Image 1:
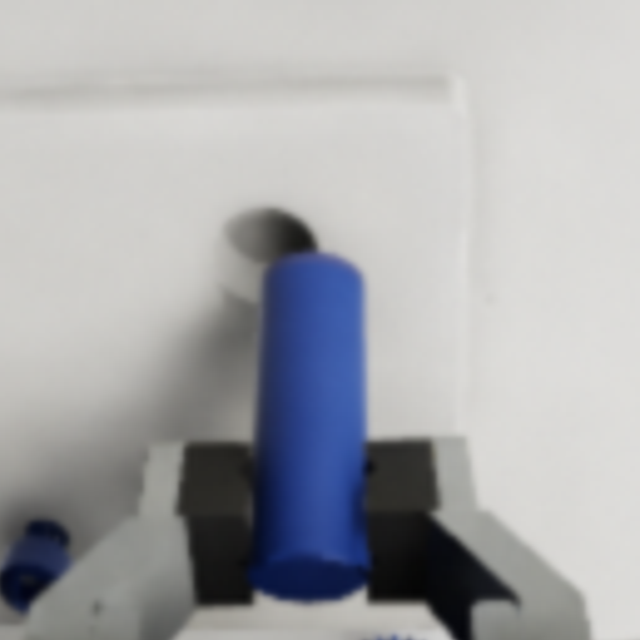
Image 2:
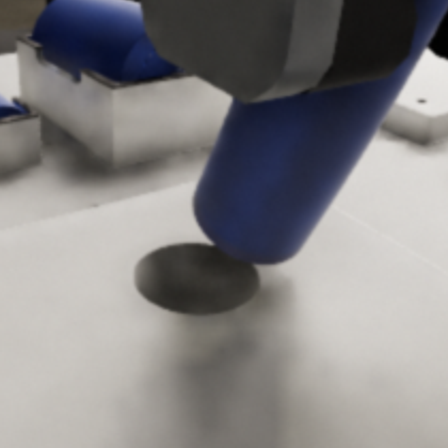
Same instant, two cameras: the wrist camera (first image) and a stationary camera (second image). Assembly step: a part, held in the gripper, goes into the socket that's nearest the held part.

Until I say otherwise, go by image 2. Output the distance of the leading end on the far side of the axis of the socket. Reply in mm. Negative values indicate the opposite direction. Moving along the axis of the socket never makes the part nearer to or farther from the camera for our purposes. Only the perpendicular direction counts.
4
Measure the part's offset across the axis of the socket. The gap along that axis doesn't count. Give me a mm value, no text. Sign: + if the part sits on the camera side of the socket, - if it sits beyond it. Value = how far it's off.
-4
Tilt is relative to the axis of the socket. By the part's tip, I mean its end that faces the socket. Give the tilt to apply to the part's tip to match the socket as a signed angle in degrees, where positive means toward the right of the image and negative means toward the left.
+15°
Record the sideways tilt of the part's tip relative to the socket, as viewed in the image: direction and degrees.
Left, 15°
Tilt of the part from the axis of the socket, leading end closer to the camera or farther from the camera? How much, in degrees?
20° farther
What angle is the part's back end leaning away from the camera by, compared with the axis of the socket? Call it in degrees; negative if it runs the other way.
-20
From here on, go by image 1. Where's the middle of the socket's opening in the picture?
(265, 256)
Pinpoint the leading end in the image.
(312, 282)
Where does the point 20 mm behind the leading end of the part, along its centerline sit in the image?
(311, 392)
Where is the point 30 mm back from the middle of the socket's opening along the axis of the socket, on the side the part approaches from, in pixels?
(253, 353)
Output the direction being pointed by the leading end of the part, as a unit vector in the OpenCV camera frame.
[0.03, -0.79, 0.61]
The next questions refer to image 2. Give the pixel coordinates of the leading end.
(249, 216)
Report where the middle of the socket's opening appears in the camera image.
(196, 275)
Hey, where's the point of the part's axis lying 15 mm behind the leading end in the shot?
(292, 135)
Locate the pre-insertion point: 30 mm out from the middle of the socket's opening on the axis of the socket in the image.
(206, 51)
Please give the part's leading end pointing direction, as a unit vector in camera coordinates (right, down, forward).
[-0.16, 0.68, 0.72]
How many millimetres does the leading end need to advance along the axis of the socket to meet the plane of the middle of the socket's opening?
7 mm
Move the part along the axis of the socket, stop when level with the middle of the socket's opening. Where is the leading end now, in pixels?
(245, 262)
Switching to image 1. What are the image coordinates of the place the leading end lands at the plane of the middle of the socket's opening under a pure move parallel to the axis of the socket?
(313, 261)
